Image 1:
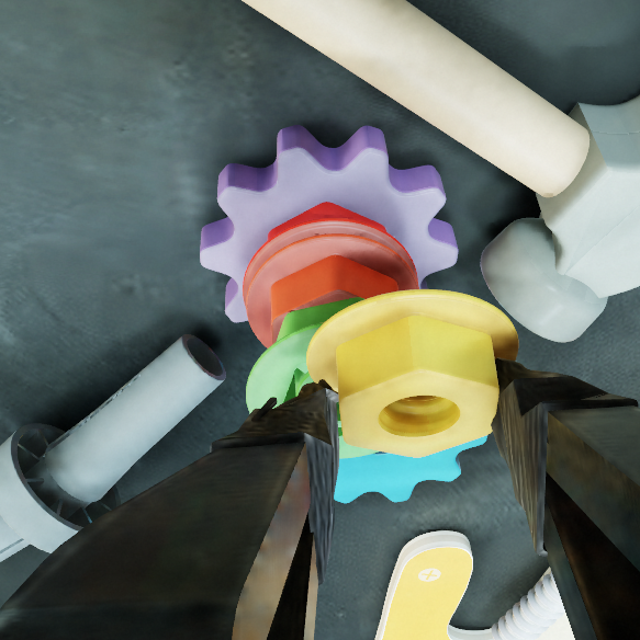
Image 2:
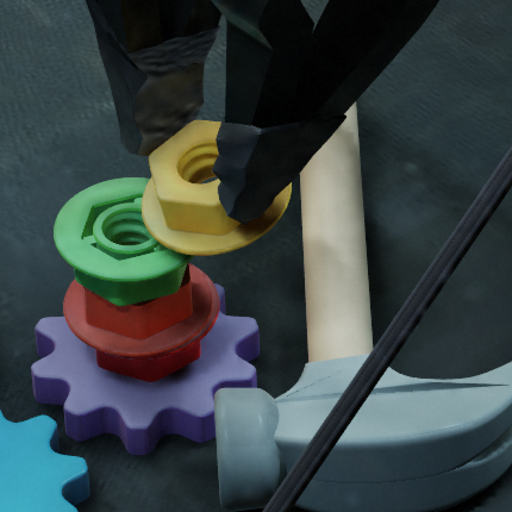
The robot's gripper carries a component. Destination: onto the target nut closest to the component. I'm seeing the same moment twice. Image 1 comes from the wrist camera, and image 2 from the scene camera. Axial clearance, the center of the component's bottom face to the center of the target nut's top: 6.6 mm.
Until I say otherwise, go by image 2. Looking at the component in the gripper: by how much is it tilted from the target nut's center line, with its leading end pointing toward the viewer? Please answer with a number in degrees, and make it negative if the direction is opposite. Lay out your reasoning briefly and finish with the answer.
Leading end at (217, 198)
10 mm back along its center line: (207, 169)
If it were straight, that would be at (215, 164)
The difference has a component of 3.1 px toward the viewer
At about 2.92 px/mm, that's 3.1 / 2.92 = 1.1 mm
Its rear end leans asin(1.1 / 10) = 6° that way, so its leading end points away from the viewer
Answer: -6
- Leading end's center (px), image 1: (412, 351)
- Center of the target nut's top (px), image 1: (343, 397)
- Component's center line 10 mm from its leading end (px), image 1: (417, 404)
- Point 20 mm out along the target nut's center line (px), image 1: (351, 485)
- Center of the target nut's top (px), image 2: (129, 225)
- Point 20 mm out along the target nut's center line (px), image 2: (125, 157)
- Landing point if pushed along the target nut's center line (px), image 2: (218, 220)
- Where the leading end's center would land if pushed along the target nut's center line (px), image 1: (407, 325)
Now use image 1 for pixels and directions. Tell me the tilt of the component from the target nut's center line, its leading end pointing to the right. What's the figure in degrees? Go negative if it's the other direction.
+3
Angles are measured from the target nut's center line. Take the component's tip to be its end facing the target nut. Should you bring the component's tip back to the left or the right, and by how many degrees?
The left, 3°
